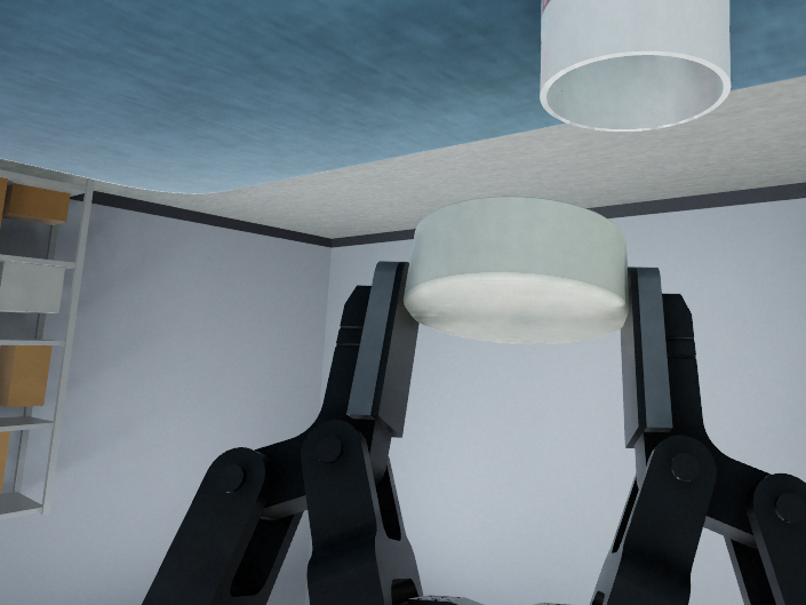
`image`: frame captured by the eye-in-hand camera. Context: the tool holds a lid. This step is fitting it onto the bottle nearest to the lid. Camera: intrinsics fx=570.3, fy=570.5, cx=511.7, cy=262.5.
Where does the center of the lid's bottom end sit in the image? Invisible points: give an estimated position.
(519, 245)
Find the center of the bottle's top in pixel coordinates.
(632, 97)
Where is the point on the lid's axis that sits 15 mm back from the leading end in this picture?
(517, 301)
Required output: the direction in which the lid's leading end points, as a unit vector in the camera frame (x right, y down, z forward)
[0.05, -0.93, 0.37]
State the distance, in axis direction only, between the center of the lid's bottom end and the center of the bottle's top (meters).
0.040 m
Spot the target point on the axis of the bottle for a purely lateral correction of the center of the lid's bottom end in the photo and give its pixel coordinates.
(631, 248)
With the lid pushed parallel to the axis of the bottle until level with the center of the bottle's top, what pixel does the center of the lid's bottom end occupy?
(524, 95)
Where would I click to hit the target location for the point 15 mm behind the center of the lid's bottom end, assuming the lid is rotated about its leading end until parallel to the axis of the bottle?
(518, 304)
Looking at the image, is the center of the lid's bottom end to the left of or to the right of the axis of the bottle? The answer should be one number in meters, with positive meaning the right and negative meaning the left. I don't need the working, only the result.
-0.028
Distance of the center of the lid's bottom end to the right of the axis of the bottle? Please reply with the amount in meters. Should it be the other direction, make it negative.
-0.028
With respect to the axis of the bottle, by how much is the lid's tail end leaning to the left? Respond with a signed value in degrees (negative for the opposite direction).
0
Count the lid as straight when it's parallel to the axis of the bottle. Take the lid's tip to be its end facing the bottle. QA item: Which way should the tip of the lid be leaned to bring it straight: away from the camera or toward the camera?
The tip should be leaned 14° toward the camera.
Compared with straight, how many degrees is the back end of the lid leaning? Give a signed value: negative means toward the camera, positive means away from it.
-14°
